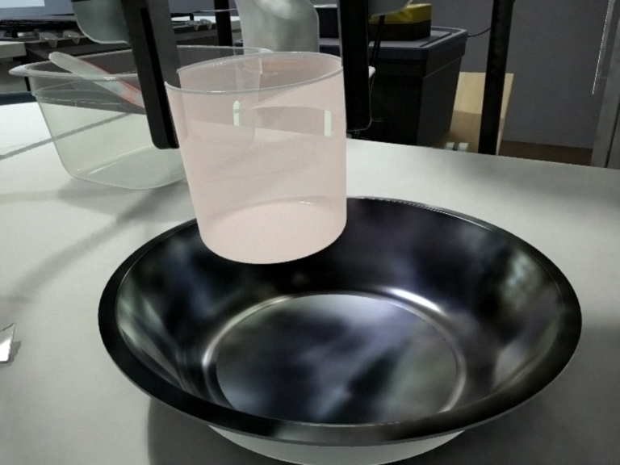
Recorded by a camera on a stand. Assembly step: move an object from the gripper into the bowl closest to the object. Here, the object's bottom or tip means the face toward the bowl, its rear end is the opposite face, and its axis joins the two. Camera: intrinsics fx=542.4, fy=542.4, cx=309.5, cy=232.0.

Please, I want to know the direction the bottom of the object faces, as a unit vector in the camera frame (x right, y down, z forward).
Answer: [0.07, 0.88, 0.47]

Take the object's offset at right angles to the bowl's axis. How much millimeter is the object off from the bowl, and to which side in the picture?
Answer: 17.7 mm to the left

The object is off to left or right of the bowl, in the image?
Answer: Left

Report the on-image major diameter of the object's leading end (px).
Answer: 142

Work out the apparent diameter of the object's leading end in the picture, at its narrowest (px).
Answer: 65

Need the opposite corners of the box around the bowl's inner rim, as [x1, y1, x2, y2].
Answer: [119, 198, 558, 422]

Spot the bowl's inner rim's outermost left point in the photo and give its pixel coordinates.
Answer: [127, 277]

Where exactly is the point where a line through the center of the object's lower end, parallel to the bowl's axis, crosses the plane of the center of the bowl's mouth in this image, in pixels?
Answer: [275, 256]

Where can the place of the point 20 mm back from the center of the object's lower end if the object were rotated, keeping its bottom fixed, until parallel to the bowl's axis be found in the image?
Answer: [271, 167]

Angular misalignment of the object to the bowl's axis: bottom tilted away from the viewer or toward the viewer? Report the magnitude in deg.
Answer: 4° away

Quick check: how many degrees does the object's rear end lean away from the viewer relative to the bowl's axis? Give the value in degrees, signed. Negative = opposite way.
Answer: -4

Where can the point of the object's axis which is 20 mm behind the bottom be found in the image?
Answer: [267, 168]

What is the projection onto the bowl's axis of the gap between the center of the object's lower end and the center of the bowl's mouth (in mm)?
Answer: 9.0

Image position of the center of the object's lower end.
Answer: [274, 230]

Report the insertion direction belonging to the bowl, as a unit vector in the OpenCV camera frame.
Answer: [0.02, 0.91, 0.41]

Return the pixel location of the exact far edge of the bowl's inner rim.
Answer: [325, 198]

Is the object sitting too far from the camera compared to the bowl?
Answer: Yes

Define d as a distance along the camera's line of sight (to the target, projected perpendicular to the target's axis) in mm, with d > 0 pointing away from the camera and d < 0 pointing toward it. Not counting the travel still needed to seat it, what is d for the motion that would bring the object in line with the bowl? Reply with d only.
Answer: -11.1

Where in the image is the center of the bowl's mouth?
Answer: [335, 271]

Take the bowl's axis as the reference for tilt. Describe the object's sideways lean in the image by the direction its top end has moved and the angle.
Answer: Left, 3°

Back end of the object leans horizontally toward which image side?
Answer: Left
